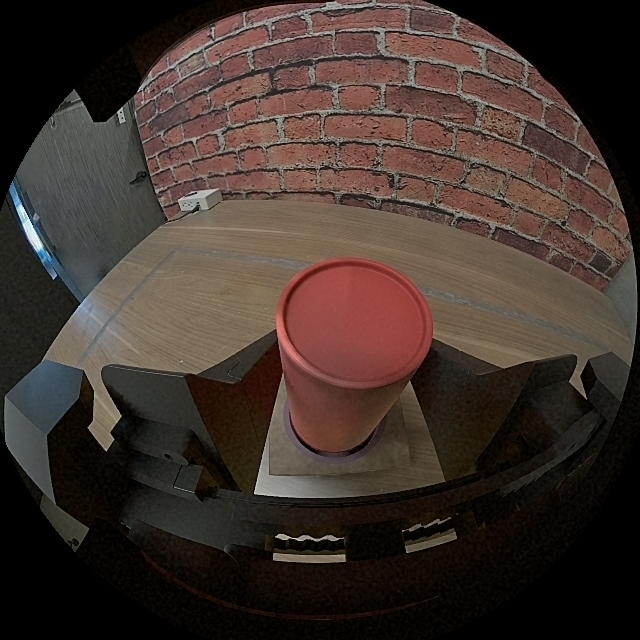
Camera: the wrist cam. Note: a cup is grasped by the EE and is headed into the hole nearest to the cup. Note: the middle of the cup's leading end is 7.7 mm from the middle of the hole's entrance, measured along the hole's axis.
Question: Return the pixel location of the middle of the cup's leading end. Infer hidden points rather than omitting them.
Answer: (334, 409)
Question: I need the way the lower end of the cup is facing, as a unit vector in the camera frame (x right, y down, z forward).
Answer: [0.00, 0.57, 0.82]
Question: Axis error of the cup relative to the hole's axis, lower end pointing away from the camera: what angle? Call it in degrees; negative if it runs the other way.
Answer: 4
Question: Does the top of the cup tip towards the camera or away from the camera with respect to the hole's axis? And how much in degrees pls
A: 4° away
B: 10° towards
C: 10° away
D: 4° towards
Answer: D
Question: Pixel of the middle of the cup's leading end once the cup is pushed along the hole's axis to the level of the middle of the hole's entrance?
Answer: (334, 411)
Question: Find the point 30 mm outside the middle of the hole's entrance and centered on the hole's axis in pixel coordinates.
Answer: (335, 401)
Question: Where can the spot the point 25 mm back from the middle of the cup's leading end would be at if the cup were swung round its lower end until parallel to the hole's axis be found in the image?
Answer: (334, 399)
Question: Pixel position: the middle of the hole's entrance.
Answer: (335, 412)
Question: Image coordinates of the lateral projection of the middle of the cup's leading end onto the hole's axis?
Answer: (335, 410)
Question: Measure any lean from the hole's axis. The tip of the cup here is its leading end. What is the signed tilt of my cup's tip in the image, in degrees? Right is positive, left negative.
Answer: -3°
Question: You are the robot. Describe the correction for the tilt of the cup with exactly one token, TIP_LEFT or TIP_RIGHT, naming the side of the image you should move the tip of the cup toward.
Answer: TIP_RIGHT
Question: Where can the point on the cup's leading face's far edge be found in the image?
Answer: (336, 369)
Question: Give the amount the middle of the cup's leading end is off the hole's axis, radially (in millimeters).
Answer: 0.9
